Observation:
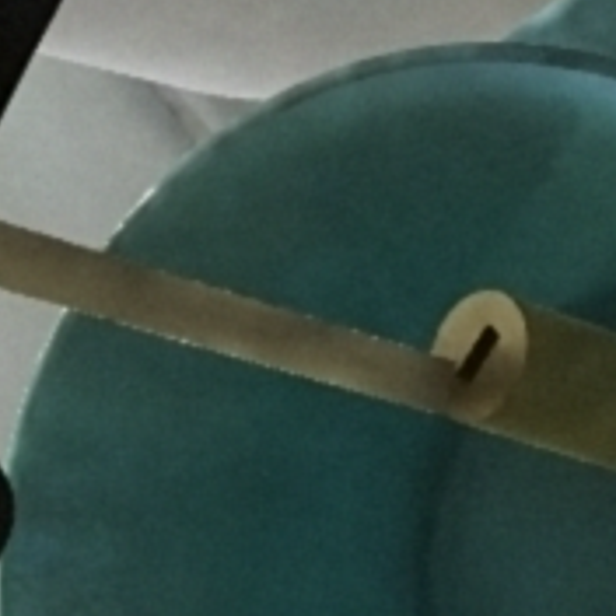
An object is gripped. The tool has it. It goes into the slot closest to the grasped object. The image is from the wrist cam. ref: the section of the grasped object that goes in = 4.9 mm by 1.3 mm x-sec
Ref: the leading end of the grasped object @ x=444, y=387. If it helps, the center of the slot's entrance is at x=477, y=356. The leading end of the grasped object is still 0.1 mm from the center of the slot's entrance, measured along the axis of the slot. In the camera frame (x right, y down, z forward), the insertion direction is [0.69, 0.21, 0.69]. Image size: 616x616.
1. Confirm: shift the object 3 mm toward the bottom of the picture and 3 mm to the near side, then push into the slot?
Not yet. That move goes the wrong way. Swing the object's back end 2° to the far side, pivoting on its leading end. Roll it 22° clockwise, as seen from its back end. Move the object 3 mm toward the top of the picture and 3 mm to the near side. Then guide it straight in.
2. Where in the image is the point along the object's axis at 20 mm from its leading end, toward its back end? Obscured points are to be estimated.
x=279, y=338
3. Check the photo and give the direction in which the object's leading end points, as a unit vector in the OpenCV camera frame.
[0.67, 0.19, 0.72]
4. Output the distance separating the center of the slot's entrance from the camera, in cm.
24.0 cm
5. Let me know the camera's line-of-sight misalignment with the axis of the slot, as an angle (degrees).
47°
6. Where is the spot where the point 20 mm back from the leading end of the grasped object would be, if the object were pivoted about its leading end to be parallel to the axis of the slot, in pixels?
x=274, y=333
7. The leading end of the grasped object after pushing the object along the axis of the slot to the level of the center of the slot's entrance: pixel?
x=444, y=387
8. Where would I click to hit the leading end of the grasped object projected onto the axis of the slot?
x=476, y=355
